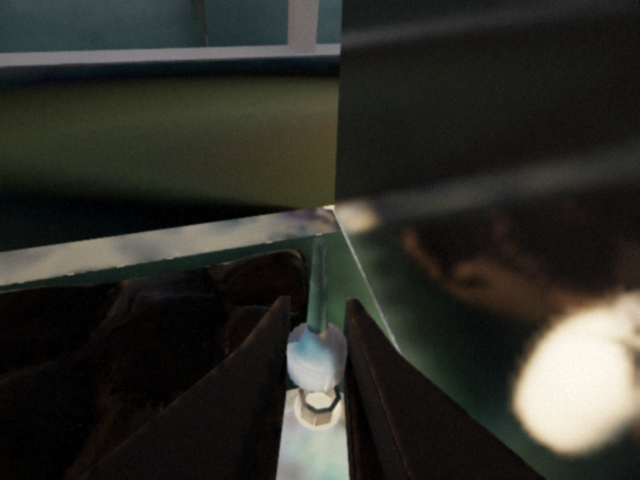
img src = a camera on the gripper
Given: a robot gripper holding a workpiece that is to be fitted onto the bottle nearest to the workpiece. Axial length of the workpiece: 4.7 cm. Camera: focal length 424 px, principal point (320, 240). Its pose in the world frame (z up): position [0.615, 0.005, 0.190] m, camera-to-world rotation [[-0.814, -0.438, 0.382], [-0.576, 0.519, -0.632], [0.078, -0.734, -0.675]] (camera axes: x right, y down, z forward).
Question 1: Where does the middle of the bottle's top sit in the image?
(319, 393)
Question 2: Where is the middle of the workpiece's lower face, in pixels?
(316, 365)
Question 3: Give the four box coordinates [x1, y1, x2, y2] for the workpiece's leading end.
[286, 339, 346, 393]
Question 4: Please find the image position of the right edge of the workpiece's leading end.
(346, 368)
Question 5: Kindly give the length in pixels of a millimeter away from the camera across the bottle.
3.2
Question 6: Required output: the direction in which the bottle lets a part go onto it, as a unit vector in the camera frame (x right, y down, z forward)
[-0.08, 0.73, 0.67]
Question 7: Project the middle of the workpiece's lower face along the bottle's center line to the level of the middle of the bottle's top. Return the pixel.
(313, 387)
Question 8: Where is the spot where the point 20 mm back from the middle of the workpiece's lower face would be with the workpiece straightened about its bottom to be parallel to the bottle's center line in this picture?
(322, 320)
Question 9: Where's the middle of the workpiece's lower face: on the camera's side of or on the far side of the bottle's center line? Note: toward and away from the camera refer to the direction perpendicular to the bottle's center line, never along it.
Far side
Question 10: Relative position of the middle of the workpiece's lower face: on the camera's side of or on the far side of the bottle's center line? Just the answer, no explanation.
Far side
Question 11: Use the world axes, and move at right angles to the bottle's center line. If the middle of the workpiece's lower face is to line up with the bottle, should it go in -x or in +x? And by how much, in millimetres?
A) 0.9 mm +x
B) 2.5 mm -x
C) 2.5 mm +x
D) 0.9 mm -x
B
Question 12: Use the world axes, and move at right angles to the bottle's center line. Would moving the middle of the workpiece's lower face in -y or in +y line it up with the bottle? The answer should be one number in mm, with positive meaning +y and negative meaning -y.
0.3
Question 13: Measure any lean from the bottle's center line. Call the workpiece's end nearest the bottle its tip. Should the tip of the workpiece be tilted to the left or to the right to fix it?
The tip should be tilted to the left.
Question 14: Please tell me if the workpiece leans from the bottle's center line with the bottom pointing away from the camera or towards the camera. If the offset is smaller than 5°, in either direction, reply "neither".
neither
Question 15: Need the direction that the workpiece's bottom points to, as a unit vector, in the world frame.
[-0.04, -0.04, -1.00]
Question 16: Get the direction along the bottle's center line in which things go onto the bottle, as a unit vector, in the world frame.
[0.00, 0.00, -1.00]
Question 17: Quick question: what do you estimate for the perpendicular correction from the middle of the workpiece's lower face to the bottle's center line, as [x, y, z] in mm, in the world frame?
[-2.5, 0.3, 0.0]
